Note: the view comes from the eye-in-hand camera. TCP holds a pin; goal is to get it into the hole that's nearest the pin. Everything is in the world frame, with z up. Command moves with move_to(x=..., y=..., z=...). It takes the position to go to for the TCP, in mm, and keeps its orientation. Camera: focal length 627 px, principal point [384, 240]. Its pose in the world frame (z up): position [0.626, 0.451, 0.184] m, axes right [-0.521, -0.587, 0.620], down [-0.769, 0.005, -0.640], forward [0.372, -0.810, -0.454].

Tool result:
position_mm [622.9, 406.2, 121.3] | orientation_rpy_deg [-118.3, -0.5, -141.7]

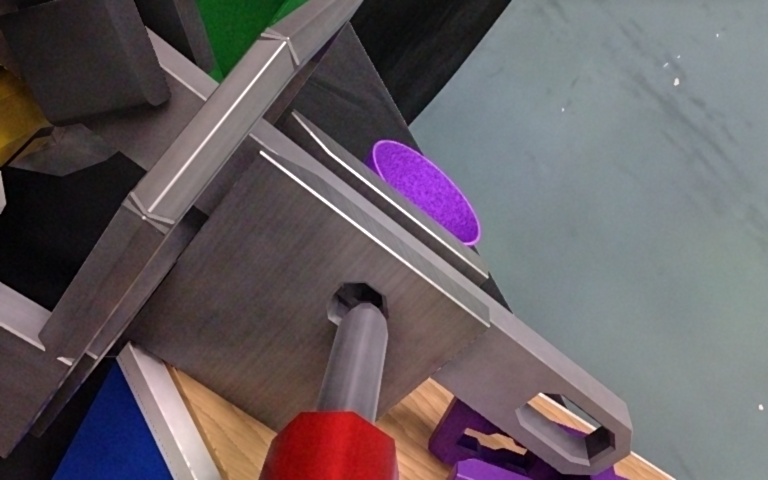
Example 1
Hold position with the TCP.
move_to(x=622.9, y=406.2, z=121.3)
